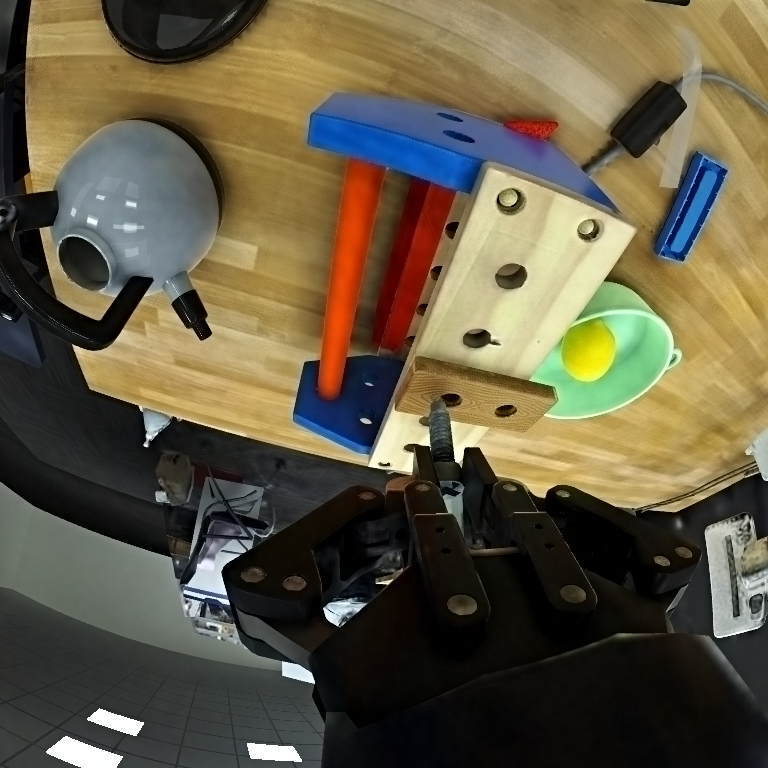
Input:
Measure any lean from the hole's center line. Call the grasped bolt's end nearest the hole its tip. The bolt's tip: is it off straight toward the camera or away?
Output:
Away, by 9.6°.
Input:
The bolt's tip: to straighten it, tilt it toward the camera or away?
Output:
Toward, by 9.6°.
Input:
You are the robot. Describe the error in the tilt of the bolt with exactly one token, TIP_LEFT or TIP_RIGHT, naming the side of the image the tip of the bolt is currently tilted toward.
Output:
TIP_LEFT
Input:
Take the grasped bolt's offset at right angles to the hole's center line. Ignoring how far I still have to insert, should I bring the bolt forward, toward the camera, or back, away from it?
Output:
I should bring it back.
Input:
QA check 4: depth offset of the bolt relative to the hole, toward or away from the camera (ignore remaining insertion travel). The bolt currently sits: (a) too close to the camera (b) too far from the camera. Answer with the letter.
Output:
a
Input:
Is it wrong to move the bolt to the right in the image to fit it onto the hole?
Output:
No
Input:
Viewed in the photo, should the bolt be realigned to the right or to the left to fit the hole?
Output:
Right
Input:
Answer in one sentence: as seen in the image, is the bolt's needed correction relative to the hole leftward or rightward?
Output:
Its needed correction is rightward.
